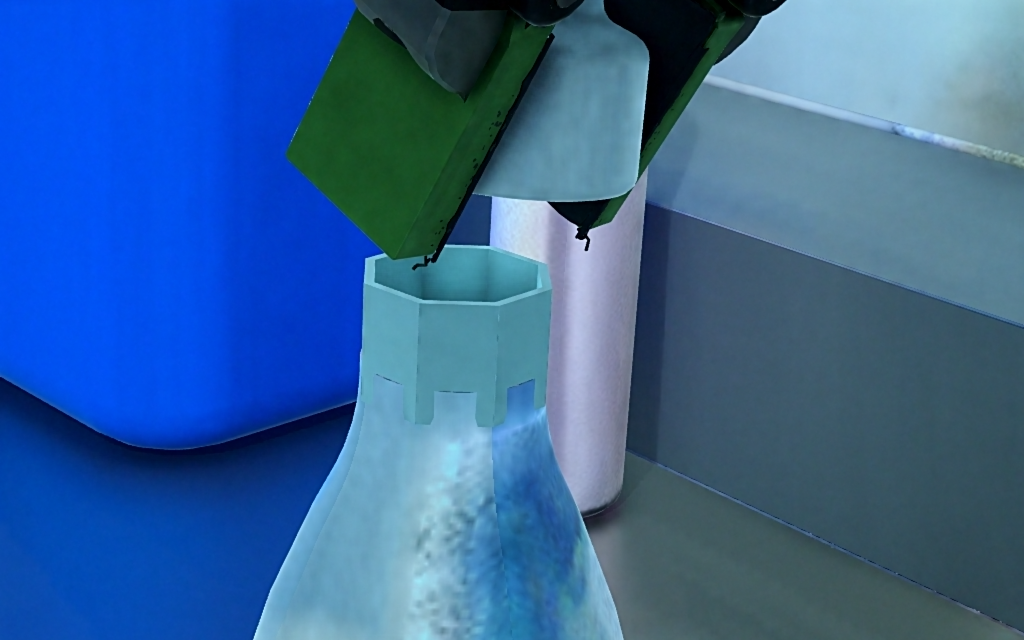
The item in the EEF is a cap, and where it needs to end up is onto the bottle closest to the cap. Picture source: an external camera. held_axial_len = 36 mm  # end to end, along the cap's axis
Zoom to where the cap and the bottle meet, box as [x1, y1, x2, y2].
[250, 0, 830, 580]
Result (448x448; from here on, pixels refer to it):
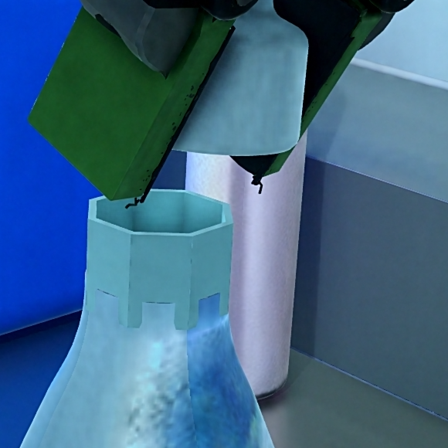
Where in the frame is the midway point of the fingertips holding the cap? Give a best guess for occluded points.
[165, 157]
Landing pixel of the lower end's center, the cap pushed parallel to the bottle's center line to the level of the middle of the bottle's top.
[195, 235]
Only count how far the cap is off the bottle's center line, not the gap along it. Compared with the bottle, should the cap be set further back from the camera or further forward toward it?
Further back
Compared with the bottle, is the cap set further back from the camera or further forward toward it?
Further forward
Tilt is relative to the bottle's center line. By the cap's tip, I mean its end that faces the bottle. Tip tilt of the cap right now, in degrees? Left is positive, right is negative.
+3°
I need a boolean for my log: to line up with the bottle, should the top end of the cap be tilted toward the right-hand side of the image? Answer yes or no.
no
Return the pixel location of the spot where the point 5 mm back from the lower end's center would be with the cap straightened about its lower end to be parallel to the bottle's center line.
[202, 109]
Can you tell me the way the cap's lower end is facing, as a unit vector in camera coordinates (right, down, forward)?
[-0.10, 0.96, 0.26]
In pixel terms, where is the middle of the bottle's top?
[160, 210]
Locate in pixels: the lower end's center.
[200, 136]
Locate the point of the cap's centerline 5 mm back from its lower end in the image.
[203, 108]
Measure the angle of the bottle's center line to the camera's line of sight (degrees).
71
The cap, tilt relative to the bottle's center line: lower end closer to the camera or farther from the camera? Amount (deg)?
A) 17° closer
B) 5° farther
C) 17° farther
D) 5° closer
D
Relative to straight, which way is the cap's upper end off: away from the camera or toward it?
Its upper end is off away from the camera.
